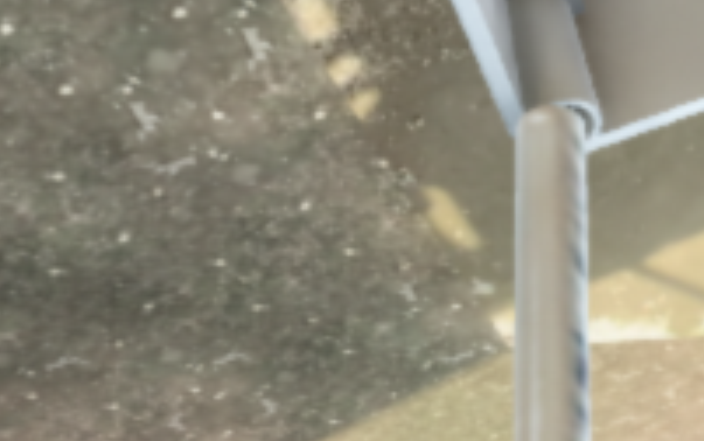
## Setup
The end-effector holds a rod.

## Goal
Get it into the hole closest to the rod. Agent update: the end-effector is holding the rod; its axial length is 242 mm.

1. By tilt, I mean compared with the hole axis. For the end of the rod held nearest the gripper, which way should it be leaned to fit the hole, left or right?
right
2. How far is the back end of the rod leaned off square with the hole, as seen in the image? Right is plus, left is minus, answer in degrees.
-12°
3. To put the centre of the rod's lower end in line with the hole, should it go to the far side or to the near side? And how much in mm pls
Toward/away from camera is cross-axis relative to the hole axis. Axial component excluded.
far side, 6 mm
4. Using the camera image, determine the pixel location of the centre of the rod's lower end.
[550, 128]
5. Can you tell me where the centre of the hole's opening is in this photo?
[559, 131]
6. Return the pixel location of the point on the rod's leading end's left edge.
[516, 133]
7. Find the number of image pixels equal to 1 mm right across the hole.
4.8
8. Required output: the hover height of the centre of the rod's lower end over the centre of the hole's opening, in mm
3 mm
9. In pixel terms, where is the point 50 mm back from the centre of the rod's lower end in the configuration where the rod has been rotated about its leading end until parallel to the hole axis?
[606, 333]
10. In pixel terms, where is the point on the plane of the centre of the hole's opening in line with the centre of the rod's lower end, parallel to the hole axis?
[546, 115]
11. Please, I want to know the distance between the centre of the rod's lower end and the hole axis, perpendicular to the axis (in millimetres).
6 mm
